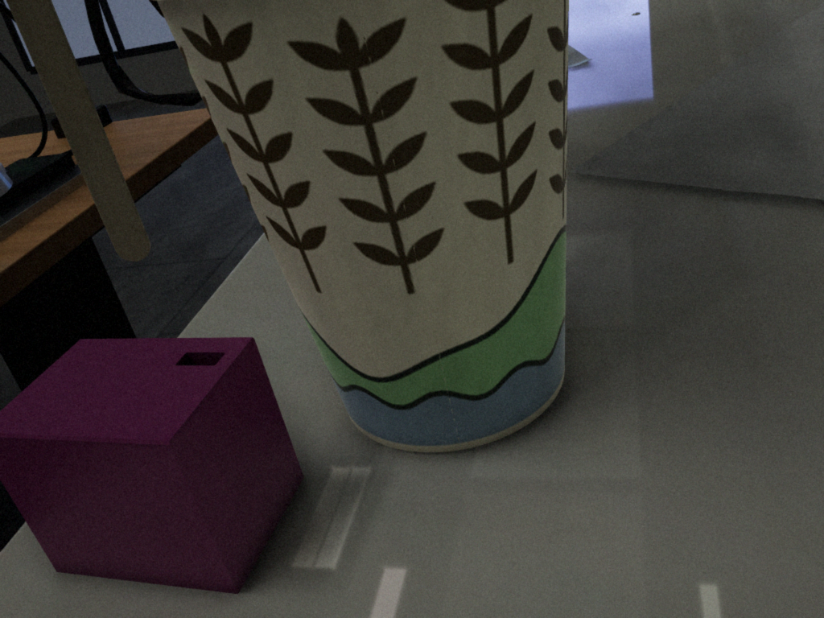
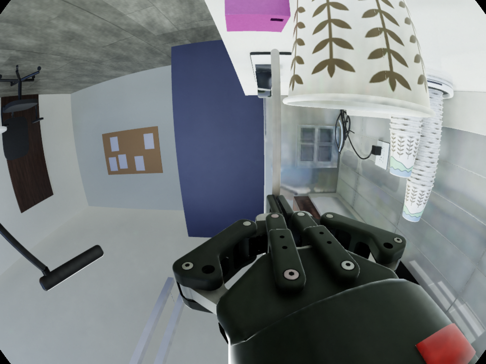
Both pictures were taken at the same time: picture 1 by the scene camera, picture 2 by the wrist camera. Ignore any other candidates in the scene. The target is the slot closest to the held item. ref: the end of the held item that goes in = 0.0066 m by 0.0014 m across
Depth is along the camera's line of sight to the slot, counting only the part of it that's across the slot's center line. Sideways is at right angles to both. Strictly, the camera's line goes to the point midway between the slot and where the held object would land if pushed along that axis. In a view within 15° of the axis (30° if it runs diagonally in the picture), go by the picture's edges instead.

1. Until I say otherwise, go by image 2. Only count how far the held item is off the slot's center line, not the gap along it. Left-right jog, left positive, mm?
-3 mm

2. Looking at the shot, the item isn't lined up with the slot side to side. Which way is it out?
Left

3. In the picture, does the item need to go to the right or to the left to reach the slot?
It needs to go to the right.

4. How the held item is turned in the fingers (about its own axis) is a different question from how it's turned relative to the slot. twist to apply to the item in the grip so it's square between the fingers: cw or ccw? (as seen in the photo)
cw

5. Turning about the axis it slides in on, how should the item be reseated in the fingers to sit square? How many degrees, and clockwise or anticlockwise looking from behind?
26 degrees clockwise

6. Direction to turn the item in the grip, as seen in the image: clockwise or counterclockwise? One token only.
clockwise

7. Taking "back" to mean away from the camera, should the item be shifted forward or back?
forward

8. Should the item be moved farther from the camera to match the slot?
No

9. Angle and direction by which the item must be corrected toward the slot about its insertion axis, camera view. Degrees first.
26° clockwise

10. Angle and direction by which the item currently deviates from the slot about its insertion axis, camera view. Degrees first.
26° counterclockwise

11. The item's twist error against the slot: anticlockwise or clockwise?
The twist error is anticlockwise.
